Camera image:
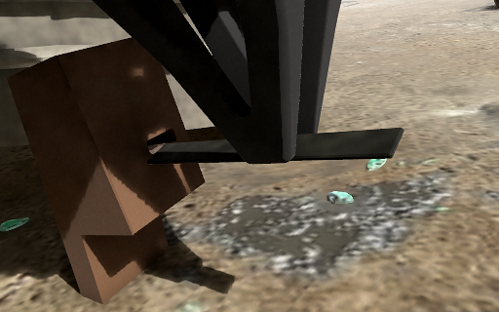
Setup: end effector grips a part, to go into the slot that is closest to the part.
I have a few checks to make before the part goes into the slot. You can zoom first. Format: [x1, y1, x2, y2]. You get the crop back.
[110, 80, 260, 230]
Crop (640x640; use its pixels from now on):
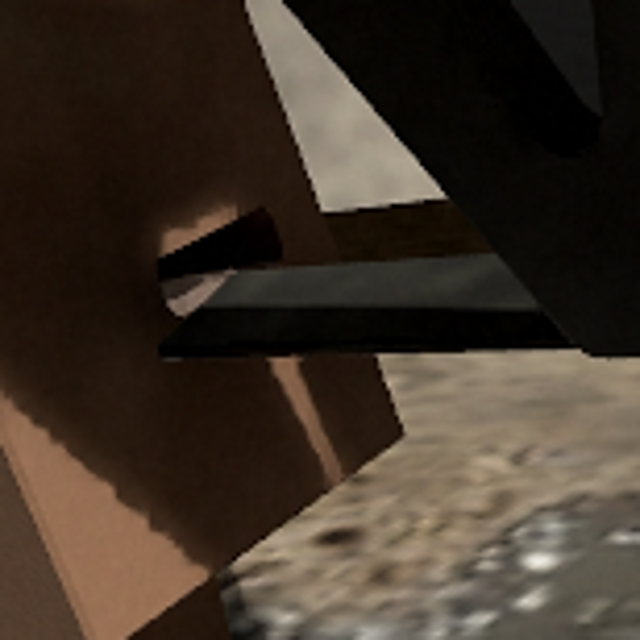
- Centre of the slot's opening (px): x=222, y=259
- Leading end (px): x=198, y=315
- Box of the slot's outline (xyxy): [151, 203, 287, 320]
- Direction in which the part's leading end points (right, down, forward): [-0.78, 0.03, 0.63]
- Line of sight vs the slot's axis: 43 degrees
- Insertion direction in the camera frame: [-0.80, 0.10, 0.59]
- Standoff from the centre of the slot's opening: 1 mm
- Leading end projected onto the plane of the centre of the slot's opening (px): x=188, y=316
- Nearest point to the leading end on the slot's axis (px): x=232, y=257
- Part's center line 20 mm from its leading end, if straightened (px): x=375, y=286
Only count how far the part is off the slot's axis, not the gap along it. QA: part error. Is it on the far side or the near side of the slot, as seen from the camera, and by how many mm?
Near side, 5 mm
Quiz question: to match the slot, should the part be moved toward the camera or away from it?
Away from it
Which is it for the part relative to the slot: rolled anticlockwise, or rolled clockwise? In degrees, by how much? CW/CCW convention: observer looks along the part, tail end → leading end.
14 degrees anticlockwise
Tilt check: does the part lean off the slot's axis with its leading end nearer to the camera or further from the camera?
Further
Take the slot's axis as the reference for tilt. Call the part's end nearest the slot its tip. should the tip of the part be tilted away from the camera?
no
